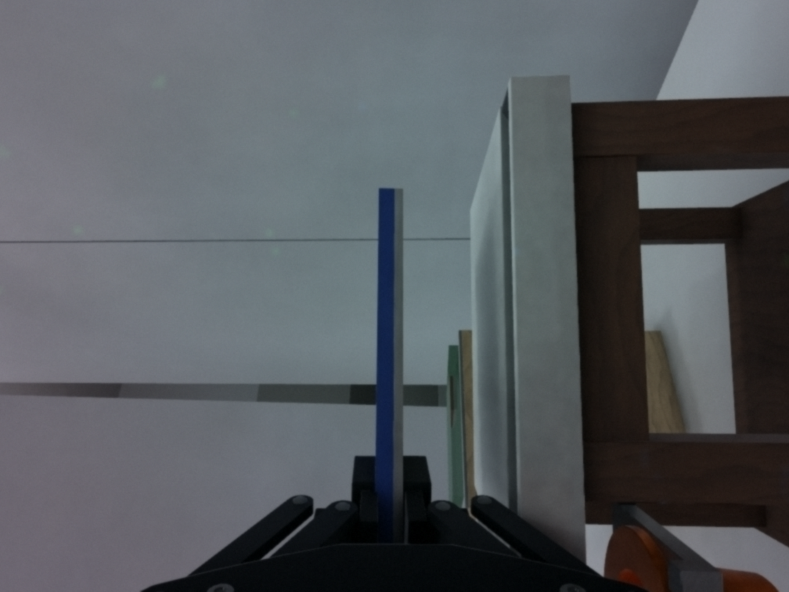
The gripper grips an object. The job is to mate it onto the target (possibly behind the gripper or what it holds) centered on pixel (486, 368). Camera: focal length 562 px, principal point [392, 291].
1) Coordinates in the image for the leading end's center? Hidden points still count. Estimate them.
[396, 386]
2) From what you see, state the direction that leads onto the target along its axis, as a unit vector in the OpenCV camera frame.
[1.00, -0.01, -0.07]
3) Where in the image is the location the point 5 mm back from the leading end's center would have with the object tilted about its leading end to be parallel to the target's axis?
[382, 386]
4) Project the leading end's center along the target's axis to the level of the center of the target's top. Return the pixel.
[488, 386]
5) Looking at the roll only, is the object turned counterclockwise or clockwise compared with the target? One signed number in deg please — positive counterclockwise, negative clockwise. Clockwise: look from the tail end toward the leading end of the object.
9.8
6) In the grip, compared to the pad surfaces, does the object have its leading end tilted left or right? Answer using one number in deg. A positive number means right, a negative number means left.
89.9
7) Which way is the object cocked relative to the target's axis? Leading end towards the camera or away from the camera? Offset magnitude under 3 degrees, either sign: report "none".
Away
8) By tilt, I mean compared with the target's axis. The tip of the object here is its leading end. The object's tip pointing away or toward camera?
away
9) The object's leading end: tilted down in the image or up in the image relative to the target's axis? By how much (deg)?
Down, 0.3 degrees
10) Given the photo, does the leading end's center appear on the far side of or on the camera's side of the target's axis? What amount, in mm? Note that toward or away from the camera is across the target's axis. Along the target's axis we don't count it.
Hard to tell from this view: somewhere between 9.0 mm to the camera's side and 6.0 mm to the far side. I'd look again from closer, or from another side.
